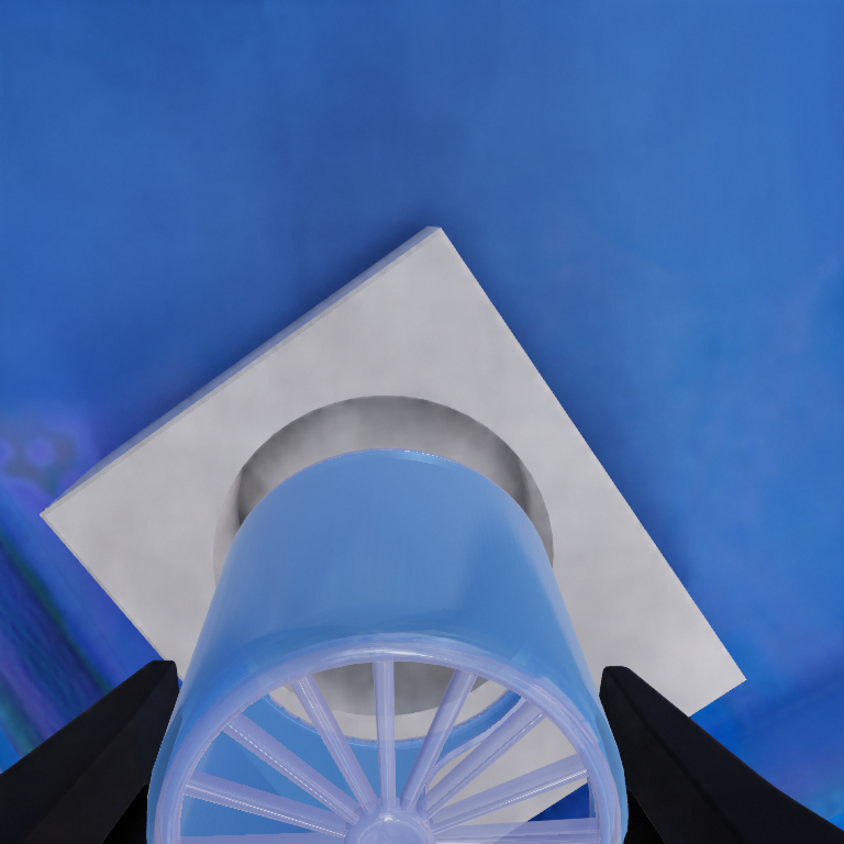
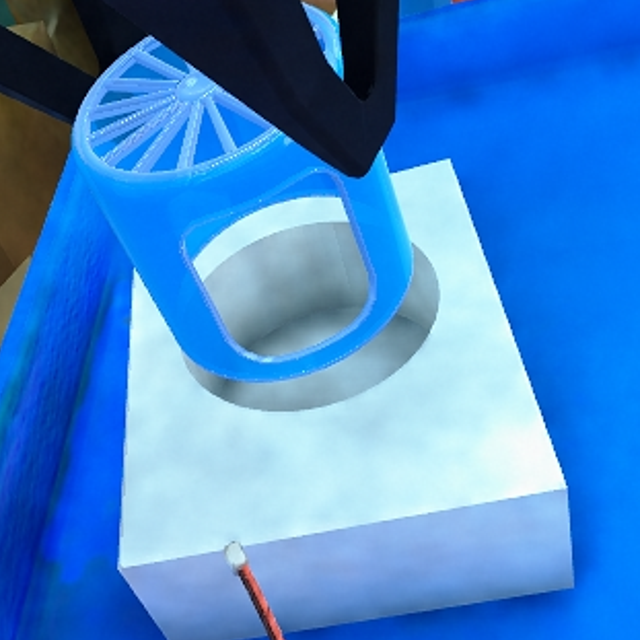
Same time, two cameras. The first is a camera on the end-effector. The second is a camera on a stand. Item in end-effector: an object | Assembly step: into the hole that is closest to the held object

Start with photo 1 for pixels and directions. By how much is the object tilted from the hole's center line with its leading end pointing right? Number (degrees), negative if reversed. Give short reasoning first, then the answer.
Leading end at (387, 605)
50 mm back along its center line: (389, 818)
If it were straight, that would be at (396, 788)
The difference has a component of 8.2 px left
At about 8.76 px/mm, that's 8.2 / 8.76 = 0.9 mm
Its tail end leans asin(0.9 / 50) = 1° that way, so its leading end points right
Answer: 1

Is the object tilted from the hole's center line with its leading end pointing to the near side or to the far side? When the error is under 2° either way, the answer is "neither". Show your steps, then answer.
If it were straight, the object would be seen about 24° from end-on
It's seen about 29° from end-on
Its tail end leans 29 - 24 = 5° to the far side, so its leading end points to the near side
Answer: Near side

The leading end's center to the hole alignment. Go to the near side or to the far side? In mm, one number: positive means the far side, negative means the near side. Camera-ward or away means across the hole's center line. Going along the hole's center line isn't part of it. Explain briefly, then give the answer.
Photo 1: leading end at (387, 605), hole at (385, 562)
Photo 2: leading end at (286, 280), hole at (304, 308)
Let g be the gap along the axis, d the offset away from photo 1's camera, and s the offset to the right in photo 1
s ≈ 0.1 mm
In photo 1 it looks 7.2 mm out along the axis: 0.37 g + 0.93 d = 7.2
In photo 2 it looks 7.1 mm out along the axis: 0.73 g - 0.52 d - 0.44 s = 7.1
Solving: g = 11.9 mm, d = 3.0 mm
Answer: -3.0

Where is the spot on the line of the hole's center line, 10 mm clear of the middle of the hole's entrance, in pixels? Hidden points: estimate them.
(386, 584)

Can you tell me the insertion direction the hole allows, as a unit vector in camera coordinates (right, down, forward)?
[-0.06, -0.22, 0.97]

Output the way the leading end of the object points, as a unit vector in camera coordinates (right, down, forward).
[-0.04, -0.30, 0.95]

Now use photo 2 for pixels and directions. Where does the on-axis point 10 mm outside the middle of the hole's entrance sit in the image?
(294, 277)

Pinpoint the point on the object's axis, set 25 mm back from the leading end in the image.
(251, 199)

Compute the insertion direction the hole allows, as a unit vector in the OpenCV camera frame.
[0.32, 0.67, 0.67]

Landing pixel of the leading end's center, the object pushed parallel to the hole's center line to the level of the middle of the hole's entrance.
(298, 317)

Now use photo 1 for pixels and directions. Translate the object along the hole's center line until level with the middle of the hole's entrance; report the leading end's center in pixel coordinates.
(386, 578)

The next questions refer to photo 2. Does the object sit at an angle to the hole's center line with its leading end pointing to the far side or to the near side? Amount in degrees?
3° to the far side

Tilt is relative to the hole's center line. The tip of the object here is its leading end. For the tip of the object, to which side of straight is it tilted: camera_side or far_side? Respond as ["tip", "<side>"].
["tip", "far_side"]
